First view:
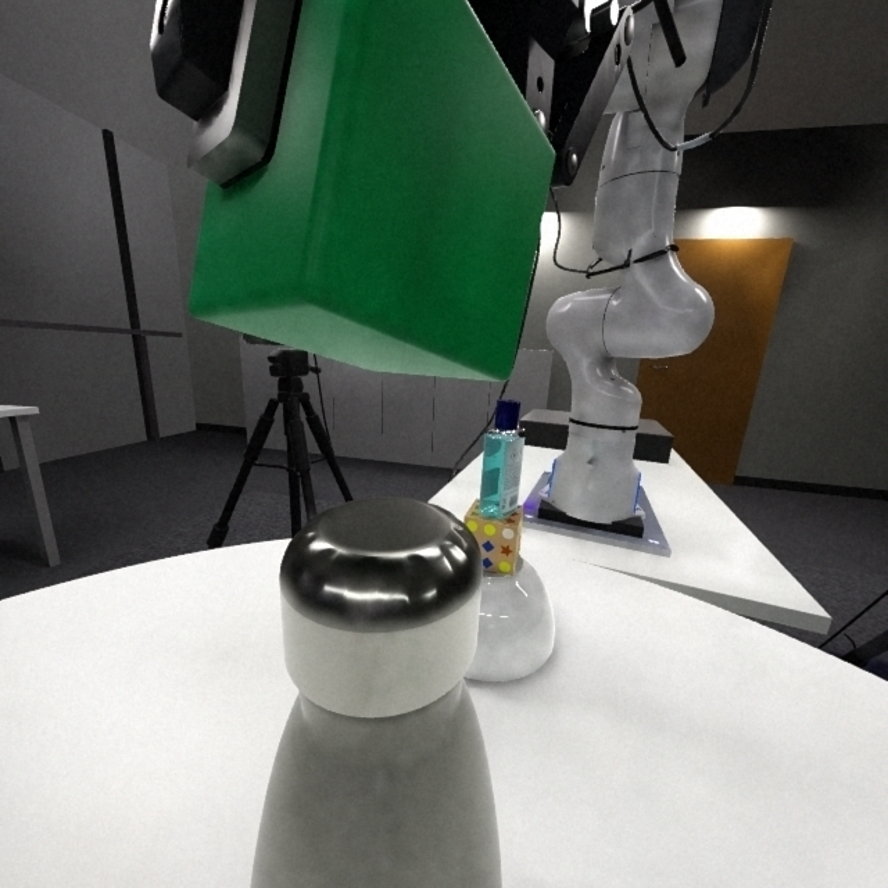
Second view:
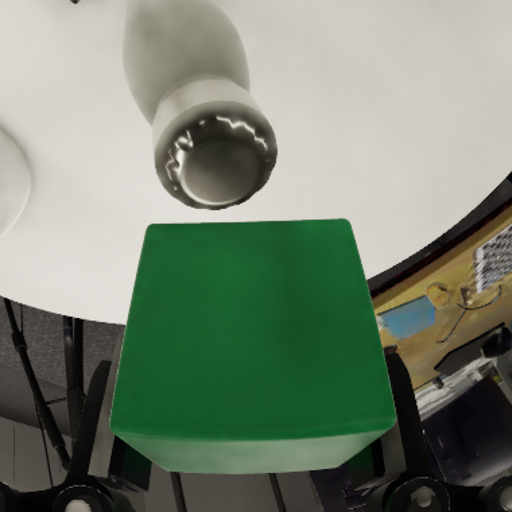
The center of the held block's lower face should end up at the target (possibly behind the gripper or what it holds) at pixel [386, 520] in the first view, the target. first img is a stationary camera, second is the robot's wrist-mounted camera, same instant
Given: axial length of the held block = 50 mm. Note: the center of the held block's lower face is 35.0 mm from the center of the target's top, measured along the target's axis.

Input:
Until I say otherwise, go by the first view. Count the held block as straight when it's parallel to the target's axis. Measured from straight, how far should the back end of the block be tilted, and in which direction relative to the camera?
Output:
8°, toward the camera
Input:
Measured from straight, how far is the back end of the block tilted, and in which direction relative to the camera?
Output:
8°, away from the camera
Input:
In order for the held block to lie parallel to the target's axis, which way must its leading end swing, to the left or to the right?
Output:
Right
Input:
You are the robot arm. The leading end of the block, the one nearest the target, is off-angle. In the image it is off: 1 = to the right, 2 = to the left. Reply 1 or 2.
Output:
2
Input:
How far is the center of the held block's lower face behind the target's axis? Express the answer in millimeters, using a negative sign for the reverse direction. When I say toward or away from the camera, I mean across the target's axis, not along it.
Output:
9
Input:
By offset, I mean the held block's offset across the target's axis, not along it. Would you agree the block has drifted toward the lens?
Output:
No
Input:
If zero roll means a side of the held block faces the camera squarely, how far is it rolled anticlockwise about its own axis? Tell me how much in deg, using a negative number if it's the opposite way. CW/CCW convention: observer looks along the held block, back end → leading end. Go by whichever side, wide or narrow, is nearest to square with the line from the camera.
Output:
34
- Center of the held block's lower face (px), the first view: (354, 351)
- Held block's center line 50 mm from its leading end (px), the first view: (397, 109)
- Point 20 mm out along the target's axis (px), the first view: (387, 429)
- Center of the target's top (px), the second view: (222, 173)
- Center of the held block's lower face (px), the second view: (249, 280)
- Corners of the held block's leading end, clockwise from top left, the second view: (145, 220), (350, 214), (322, 319), (176, 323)
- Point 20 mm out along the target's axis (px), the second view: (236, 215)
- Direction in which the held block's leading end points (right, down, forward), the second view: [0.01, -0.65, 0.76]
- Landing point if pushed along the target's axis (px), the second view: (223, 200)
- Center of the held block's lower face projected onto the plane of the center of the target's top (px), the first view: (355, 504)
